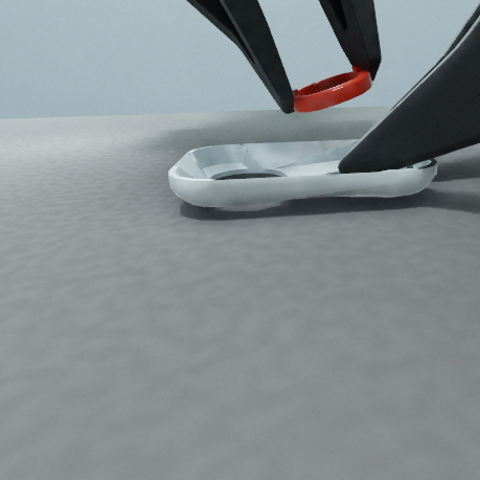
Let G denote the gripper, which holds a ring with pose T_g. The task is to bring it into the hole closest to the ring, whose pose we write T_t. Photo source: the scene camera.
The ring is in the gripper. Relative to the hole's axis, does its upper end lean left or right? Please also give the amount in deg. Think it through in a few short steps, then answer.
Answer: Bottom at (331,97)
10 mm back along its center line: (320,61)
If it were straight, that would be at (331,59)
The difference has a component of 11.4 px left
At about 3.72 px/mm, that's 11.4 / 3.72 = 3.1 mm
Its upper end leans asin(3.1 / 10) = 18° that way, so its bottom points right
Answer: left, 18°
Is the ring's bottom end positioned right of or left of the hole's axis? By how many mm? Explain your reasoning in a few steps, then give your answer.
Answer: Bottom at (331,97), hole at (302,157)
Gap along the axis ≈ 11.3 mm
Pushed straight in, it lands at (331,138)
Its miss has a component of 29.5 px right
Scale that way ≈ 3.94 px/mm
Offset = 29.5 / 3.94 = 7.5 mm
Answer: right, 7.5 mm
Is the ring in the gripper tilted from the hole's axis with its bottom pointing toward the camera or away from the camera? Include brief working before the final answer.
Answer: If it were straight, the ring would be seen about 87° from end-on
It's seen about 81° from end-on
Its upper end leans 87 - 81 = 6° toward the camera, so its bottom points away from the camera
Answer: away
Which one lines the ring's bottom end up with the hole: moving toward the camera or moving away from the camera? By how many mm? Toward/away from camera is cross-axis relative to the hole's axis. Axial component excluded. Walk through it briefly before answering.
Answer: Bottom at (331,97), hole at (302,157)
Gap along the axis ≈ 11.3 mm
Pushed straight in, it lands at (331,138)
Its miss has a component of 18.0 px away from the camera
Scale that way ≈ 0.71 px/mm
Offset = 18.0 / 0.71 = 25.4 mm
Answer: toward, 25.4 mm
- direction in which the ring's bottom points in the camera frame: [0.33, 0.88, 0.34]
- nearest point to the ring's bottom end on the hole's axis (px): (300,105)
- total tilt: 19°
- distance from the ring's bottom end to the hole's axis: 26.4 mm
